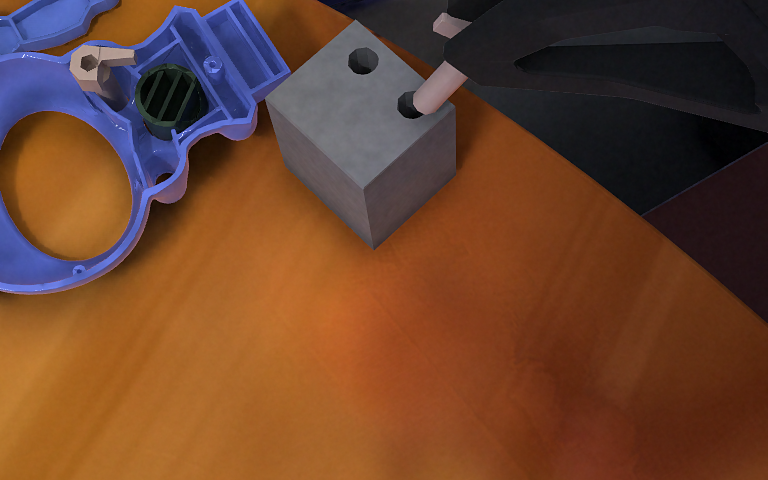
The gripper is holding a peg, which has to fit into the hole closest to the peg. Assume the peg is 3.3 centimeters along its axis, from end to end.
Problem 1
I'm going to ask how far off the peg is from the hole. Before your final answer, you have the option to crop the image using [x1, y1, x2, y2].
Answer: [370, 30, 470, 130]
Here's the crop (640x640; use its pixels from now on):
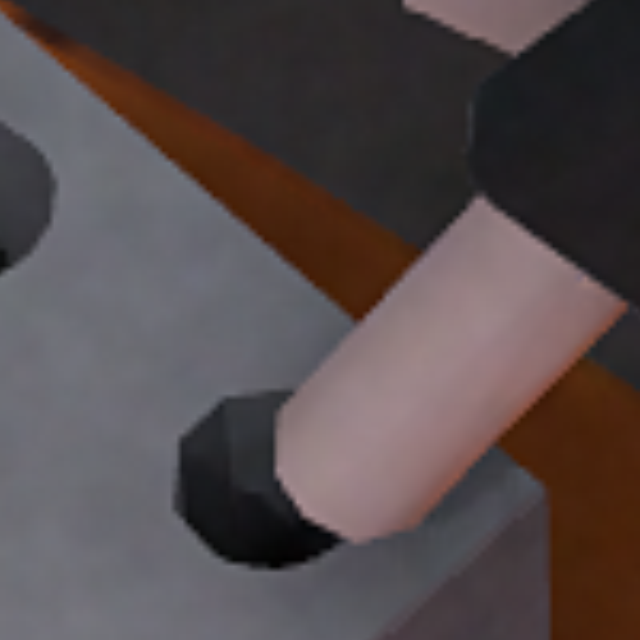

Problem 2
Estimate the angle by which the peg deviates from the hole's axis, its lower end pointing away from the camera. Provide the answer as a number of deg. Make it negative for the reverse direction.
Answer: 4

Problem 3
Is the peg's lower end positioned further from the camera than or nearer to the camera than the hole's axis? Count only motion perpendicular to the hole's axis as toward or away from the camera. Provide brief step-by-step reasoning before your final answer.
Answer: Lower end at (353, 460), hole at (271, 477)
Gap along the axis ≈ 3.1 mm
Pushed straight in, it lands at (356, 500)
Its miss has a component of 28.5 px nearer to the camera
Scale that way ≈ 24.06 px/mm
Offset = 28.5 / 24.06 = 1.2 mm
Answer: Nearer

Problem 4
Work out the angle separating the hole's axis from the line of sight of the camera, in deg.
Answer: 28°

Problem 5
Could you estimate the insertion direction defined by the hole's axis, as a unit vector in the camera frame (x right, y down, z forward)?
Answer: [0.06, 0.37, 0.93]

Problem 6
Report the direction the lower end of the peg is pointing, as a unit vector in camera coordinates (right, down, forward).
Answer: [-0.35, 0.30, 0.89]

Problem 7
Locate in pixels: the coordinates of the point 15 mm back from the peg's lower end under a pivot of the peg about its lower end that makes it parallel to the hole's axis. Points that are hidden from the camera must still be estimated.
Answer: (342, 256)

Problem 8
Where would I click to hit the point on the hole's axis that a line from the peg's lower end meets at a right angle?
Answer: (268, 437)
